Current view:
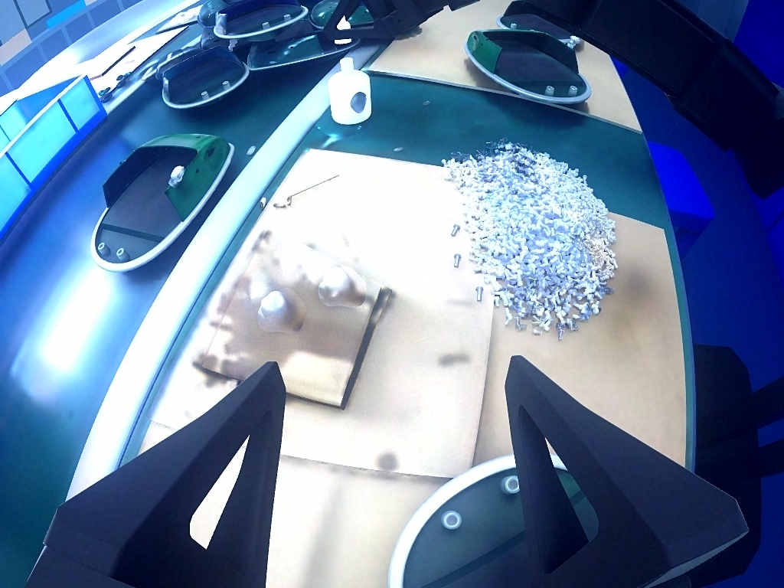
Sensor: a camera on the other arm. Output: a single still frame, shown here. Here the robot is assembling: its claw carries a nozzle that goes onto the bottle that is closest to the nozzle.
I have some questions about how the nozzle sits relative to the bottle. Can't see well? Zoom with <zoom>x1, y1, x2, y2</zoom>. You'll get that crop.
<zoom>280, 0, 380, 100</zoom>
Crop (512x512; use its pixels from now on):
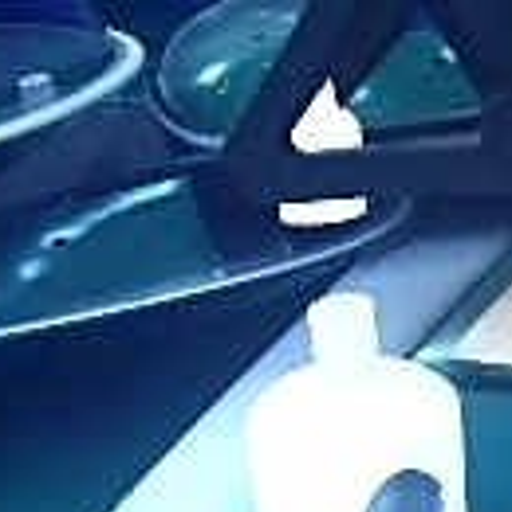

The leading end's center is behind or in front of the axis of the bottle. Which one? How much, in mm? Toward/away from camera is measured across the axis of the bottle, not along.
Can't tell exactly from this view: probably between 6 mm in front and 4 mm behind. I'd look again from closer, or from another side.

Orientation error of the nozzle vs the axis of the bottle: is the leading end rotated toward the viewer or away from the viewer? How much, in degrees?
4.7° toward

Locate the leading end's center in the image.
(322, 212)

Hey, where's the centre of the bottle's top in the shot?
(340, 305)

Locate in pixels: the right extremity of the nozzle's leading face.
(366, 208)

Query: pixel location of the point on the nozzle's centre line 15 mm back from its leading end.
(316, 144)

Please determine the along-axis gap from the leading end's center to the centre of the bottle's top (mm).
22

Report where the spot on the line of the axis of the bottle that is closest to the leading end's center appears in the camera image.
(329, 209)

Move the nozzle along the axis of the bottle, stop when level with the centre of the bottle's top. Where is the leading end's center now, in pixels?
(334, 309)
